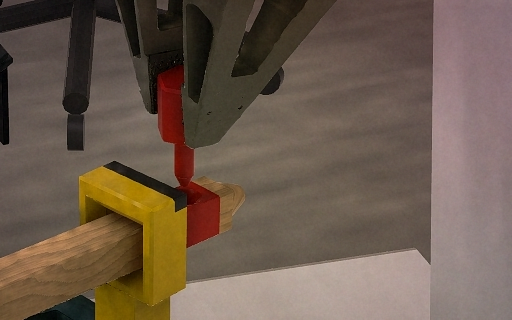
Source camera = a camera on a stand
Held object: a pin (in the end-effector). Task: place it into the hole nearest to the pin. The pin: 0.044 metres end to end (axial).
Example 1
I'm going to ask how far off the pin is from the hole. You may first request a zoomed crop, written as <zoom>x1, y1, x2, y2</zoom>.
<zoom>120, 130, 240, 250</zoom>
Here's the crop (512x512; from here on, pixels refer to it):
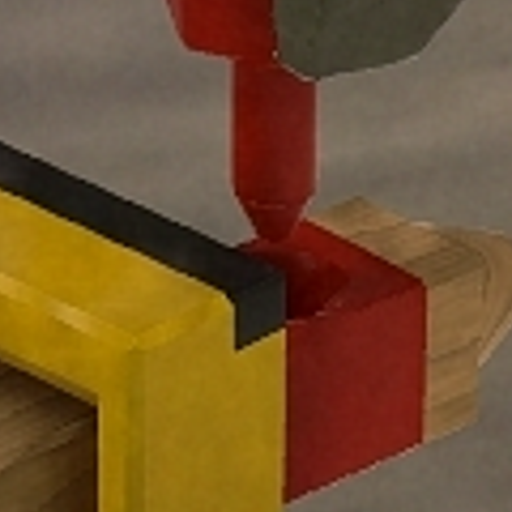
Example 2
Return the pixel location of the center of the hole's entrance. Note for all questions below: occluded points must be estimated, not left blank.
[273, 284]
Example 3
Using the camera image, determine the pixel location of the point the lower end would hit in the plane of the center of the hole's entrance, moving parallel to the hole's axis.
[273, 301]
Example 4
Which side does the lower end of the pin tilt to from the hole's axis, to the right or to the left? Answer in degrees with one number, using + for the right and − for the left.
0.7
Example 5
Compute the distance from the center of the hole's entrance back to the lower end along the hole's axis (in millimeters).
6.3 mm
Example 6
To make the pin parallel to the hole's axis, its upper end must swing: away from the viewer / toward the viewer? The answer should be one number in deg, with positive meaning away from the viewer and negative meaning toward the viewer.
8.3
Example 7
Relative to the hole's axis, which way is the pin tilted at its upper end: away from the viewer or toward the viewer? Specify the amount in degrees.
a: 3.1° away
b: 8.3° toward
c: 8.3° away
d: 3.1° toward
b
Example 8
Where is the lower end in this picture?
[274, 233]
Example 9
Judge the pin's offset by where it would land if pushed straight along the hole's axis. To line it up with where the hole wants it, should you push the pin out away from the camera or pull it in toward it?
Push out
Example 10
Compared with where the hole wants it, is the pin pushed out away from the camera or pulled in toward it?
Pulled in
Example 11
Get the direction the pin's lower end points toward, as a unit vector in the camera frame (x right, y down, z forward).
[-0.02, 0.82, 0.57]
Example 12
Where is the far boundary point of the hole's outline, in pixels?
[273, 252]
